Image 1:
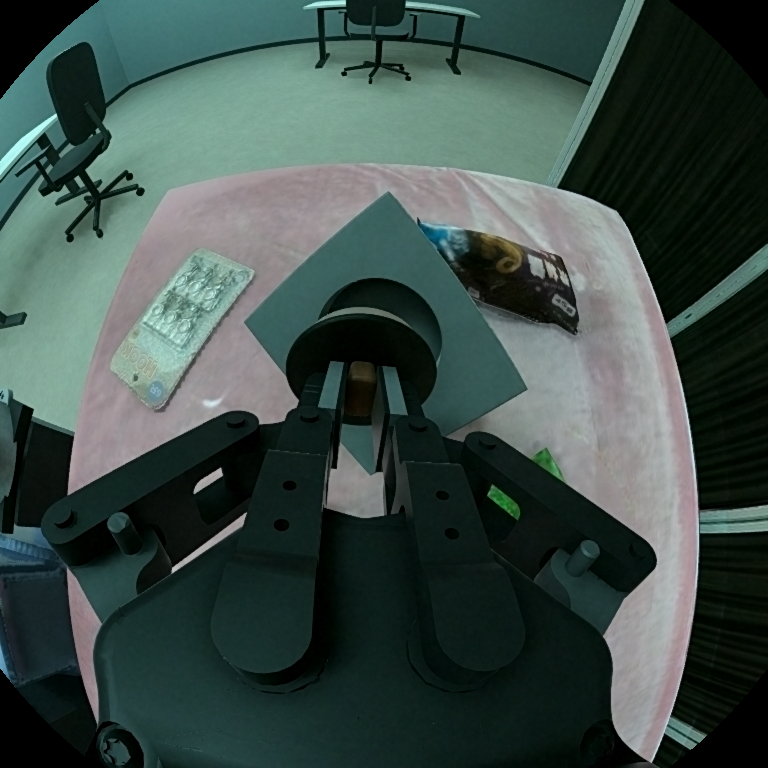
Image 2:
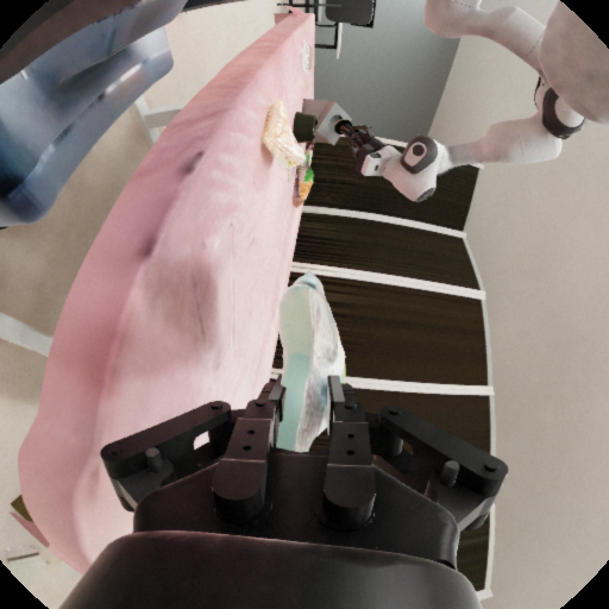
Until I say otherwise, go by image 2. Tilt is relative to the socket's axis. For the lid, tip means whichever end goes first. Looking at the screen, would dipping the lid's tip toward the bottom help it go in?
Yes

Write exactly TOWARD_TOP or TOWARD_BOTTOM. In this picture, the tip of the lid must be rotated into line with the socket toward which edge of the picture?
TOWARD_BOTTOM

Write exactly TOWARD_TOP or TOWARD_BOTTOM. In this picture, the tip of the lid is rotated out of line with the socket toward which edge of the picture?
TOWARD_TOP

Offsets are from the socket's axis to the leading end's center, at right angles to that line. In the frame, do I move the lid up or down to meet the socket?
down

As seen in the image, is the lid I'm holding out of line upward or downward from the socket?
upward

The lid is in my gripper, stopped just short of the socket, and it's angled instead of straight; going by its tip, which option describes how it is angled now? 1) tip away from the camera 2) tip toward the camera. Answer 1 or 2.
1

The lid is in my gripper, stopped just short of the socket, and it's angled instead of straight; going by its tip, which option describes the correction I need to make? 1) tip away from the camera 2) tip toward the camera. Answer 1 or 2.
2

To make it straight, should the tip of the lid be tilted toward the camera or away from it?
The tip should be tilted 14° toward the camera.
